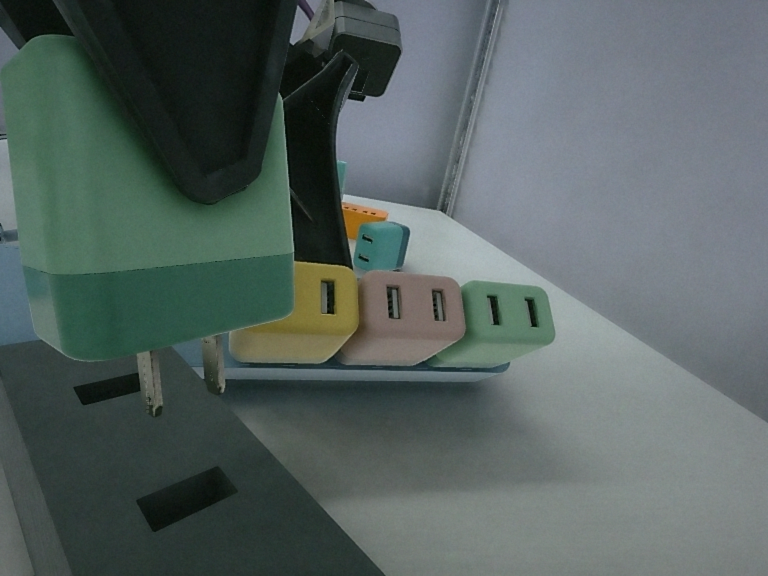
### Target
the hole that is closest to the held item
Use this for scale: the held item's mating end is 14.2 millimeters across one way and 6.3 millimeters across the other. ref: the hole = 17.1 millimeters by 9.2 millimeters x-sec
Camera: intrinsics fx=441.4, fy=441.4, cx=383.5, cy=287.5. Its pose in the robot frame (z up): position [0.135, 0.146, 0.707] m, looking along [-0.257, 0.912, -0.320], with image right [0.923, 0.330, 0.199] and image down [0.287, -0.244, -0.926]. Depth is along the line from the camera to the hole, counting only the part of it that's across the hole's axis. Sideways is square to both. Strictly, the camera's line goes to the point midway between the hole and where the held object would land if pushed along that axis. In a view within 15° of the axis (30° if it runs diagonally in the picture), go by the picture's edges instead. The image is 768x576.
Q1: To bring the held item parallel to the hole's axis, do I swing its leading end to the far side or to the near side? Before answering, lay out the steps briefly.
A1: If it were straight, the held item would be seen about 55° from end-on
It's seen about 67° from end-on
Its tail end leans 67 - 55 = 12° to the far side, so its leading end points to the near side
So: Far side
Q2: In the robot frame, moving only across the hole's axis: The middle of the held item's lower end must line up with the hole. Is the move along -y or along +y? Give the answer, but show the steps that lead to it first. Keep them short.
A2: Move right ≈ 1.7 mm, along [0.77, 0.64, 0.00]
Move to the far side ≈ -6.3 mm, along [-0.64, 0.77, 0.00]
y: 1.7 × 0.64 + -6.3 × 0.77 = -3.8 mm
So: -y
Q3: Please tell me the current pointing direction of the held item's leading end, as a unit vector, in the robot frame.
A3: [0.24, -0.07, -0.97]
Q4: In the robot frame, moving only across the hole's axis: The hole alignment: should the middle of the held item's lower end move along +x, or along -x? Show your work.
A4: Move right ≈ 1.7 mm, along [0.77, 0.64, 0.00]
Move to the far side ≈ -6.3 mm, along [-0.64, 0.77, 0.00]
x: 1.7 × 0.77 + -6.3 × -0.64 = 5.3 mm
So: +x
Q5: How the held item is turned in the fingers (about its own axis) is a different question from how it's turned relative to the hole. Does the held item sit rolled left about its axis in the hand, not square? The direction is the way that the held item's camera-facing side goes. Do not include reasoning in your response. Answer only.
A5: No
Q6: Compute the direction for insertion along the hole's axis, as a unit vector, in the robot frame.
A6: [0.00, 0.00, -1.00]
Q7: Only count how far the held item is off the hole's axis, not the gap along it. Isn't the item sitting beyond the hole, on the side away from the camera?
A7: Yes
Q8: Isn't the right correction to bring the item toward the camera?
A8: Yes
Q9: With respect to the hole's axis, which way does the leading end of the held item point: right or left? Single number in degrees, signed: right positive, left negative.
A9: 8
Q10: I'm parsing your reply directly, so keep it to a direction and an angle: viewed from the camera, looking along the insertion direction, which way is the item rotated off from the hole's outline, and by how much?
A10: counterclockwise 3°
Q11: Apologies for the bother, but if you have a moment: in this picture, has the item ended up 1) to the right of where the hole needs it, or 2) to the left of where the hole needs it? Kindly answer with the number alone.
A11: 2
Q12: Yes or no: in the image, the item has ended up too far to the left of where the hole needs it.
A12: Yes
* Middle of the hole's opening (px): (189, 495)
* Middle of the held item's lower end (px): (186, 403)
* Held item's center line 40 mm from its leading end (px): (167, 200)
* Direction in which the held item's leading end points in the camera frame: [0.01, 0.98, 0.18]
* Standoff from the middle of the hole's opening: 18.0 mm
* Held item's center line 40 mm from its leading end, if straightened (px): (199, 207)
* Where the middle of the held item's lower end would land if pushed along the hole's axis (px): (181, 474)
